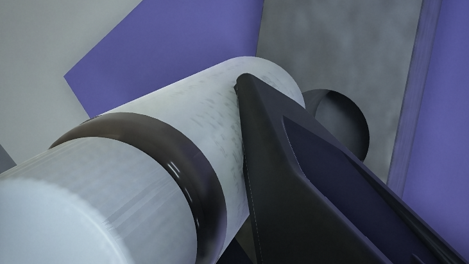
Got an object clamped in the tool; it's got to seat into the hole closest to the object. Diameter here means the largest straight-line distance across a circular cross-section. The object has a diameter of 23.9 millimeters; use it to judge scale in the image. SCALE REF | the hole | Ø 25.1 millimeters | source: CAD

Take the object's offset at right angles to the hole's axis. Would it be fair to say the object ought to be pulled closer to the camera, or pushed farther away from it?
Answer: pulled
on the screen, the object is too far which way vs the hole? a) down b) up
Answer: b
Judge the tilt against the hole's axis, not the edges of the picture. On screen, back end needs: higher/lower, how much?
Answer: Higher, 9°
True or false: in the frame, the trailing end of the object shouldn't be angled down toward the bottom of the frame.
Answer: True
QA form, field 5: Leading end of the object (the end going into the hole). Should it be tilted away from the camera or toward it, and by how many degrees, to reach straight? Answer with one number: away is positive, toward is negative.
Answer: -4°
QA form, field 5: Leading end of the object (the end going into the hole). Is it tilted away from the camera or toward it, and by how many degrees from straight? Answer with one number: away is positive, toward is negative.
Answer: 4°
